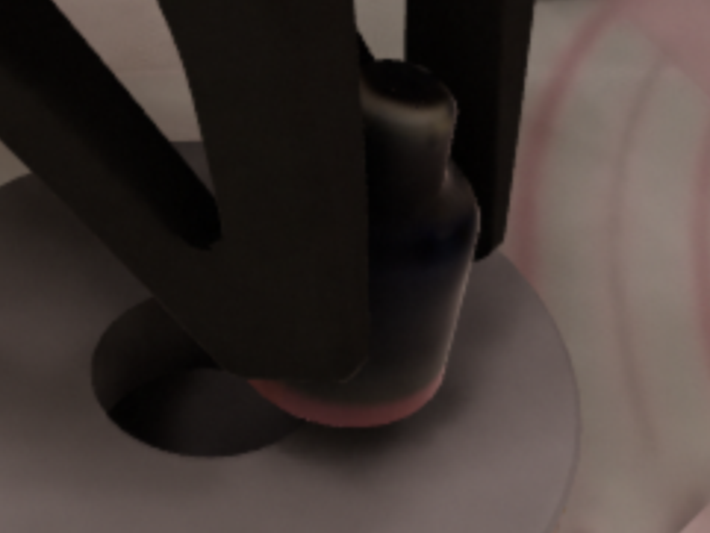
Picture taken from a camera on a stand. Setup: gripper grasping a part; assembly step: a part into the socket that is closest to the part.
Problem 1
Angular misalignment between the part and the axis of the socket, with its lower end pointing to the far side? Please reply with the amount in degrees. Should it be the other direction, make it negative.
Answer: 1
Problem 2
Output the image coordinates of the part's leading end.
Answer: x=336, y=347
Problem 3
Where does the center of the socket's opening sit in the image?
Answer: x=207, y=368
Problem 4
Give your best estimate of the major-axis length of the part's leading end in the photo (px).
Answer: 219
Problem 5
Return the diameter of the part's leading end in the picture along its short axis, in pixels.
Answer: 155
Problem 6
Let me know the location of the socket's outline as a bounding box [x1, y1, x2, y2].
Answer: [90, 287, 325, 457]
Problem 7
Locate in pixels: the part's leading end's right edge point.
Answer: x=444, y=363
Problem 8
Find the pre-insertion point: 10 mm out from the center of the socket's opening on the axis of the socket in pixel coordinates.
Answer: x=209, y=294
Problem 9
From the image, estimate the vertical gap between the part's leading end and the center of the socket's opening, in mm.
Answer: 4
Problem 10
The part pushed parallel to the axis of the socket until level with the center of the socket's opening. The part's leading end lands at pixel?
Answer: x=333, y=375
